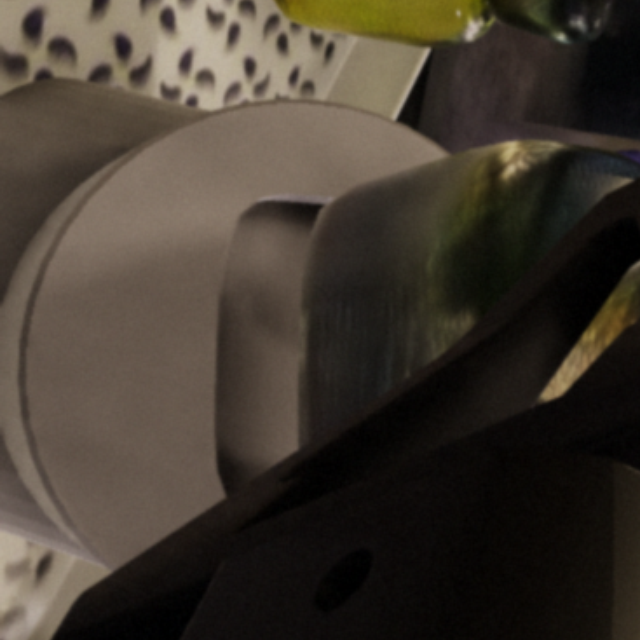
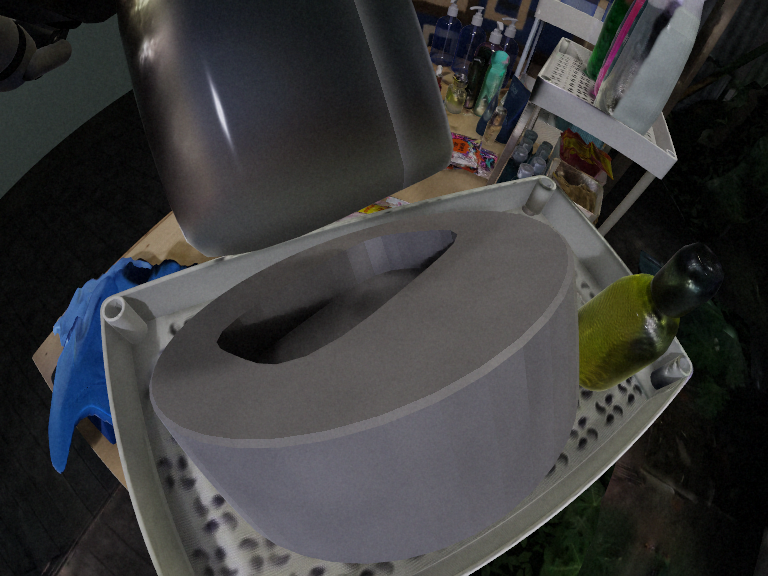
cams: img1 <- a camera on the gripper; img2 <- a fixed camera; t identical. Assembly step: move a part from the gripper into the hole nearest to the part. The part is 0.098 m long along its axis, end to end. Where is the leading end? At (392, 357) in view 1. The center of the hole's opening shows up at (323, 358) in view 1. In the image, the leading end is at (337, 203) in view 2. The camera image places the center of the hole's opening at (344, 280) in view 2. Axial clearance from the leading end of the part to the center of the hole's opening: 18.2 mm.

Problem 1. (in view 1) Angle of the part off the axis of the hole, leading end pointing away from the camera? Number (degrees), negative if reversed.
-1
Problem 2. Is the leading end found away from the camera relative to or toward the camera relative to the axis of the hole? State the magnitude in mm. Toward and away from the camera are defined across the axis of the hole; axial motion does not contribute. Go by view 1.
away, 6.2 mm
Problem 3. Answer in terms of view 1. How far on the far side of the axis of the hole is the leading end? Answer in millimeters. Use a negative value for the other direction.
6.2
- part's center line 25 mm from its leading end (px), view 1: (456, 358)
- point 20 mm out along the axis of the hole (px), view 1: (363, 359)
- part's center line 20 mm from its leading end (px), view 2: (309, 114)
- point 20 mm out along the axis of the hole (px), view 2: (315, 200)
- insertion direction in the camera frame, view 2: [0.29, 0.88, 0.37]
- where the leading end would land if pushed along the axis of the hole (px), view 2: (363, 279)
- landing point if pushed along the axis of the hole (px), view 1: (354, 356)
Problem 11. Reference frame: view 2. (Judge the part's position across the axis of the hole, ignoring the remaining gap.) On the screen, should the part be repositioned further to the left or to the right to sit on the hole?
It should be repositioned further to the left.
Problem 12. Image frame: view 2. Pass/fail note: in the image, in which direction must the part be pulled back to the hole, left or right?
Left
